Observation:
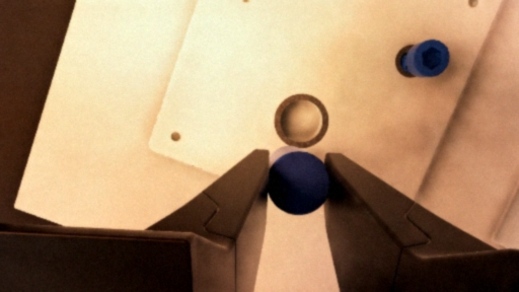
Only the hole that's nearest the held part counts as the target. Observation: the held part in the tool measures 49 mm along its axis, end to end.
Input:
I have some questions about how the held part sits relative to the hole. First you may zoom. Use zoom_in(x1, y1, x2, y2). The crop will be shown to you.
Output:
zoom_in(240, 50, 450, 260)
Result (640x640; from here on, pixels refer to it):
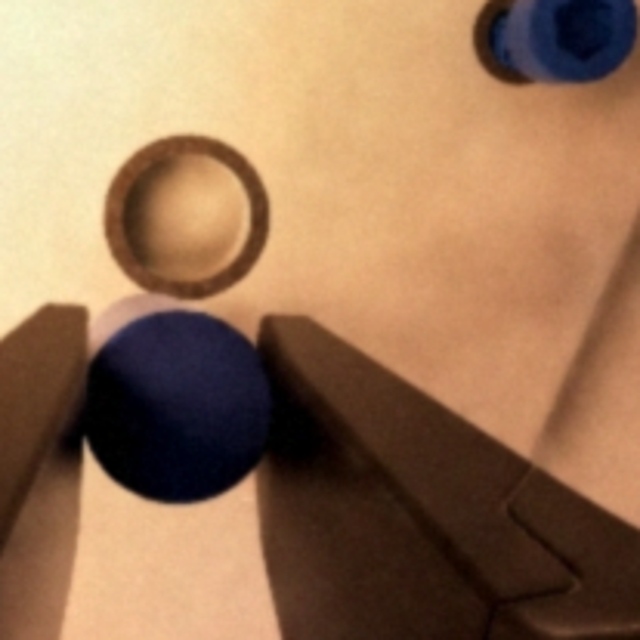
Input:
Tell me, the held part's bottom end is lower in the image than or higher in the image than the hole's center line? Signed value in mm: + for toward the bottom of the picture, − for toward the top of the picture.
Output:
15.8
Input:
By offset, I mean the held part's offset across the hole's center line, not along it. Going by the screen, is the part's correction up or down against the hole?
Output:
The correction is up on the screen.
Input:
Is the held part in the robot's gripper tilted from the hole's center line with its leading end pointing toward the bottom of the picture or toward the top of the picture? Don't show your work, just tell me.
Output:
Down
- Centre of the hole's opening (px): (186, 218)
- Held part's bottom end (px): (148, 358)
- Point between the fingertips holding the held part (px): (157, 363)
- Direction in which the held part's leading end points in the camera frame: [0.02, -0.03, 1.00]
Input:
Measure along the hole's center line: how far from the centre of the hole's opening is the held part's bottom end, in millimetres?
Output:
Unclear when looking along the axis: probably 3 to 20 mm. A look from the side would help.
